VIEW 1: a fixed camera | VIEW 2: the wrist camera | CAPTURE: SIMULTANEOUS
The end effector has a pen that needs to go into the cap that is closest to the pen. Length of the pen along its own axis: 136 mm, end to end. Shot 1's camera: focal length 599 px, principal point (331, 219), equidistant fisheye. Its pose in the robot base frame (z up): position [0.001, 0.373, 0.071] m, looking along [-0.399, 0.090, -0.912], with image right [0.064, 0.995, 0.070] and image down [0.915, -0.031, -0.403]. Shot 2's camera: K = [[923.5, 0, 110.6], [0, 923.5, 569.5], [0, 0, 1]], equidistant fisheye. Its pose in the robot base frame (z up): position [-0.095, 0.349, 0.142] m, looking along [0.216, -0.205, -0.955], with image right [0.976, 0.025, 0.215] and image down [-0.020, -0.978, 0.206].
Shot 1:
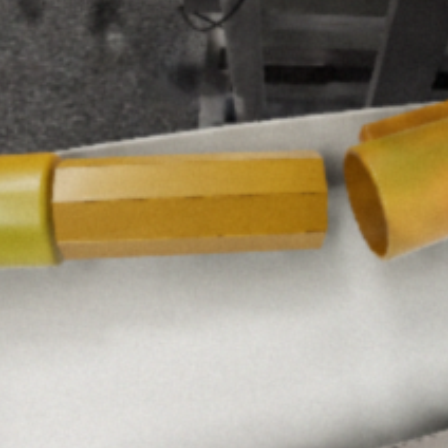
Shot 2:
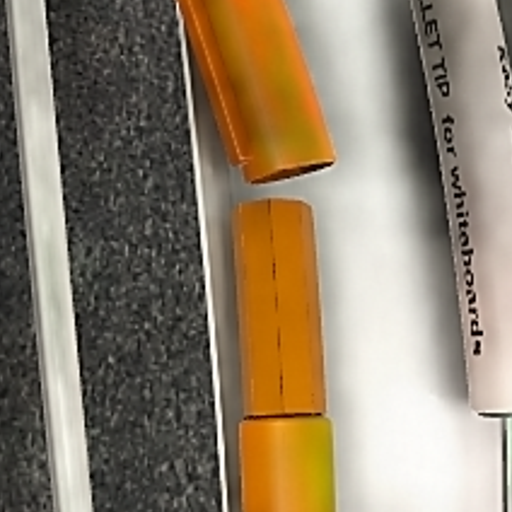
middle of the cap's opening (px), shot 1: (365, 205)
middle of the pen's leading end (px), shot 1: (317, 199)
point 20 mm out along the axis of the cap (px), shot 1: (223, 252)
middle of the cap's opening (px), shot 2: (291, 173)
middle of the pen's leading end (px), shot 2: (271, 209)
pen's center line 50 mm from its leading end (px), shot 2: (289, 502)
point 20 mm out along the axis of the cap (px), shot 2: (322, 286)
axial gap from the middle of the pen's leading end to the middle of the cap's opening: 5.1 mm
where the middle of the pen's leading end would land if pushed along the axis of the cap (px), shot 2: (263, 180)
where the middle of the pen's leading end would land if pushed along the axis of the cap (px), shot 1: (351, 188)
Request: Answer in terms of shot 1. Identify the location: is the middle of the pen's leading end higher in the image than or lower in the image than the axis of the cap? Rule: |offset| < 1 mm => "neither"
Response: higher
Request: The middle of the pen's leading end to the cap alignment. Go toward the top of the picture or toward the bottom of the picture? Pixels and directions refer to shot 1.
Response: down
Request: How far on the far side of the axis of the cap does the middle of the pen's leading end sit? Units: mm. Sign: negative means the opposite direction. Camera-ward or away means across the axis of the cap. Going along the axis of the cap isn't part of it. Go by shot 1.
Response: 4.1
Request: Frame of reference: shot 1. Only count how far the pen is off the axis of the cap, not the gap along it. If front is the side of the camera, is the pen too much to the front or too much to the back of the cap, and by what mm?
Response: Too much to the back, 4.1 mm.
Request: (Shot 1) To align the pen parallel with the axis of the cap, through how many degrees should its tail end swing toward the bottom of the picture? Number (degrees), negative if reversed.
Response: 16
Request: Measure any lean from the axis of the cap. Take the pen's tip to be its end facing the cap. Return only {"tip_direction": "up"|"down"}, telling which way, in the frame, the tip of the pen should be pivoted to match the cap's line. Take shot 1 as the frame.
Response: {"tip_direction": "up"}
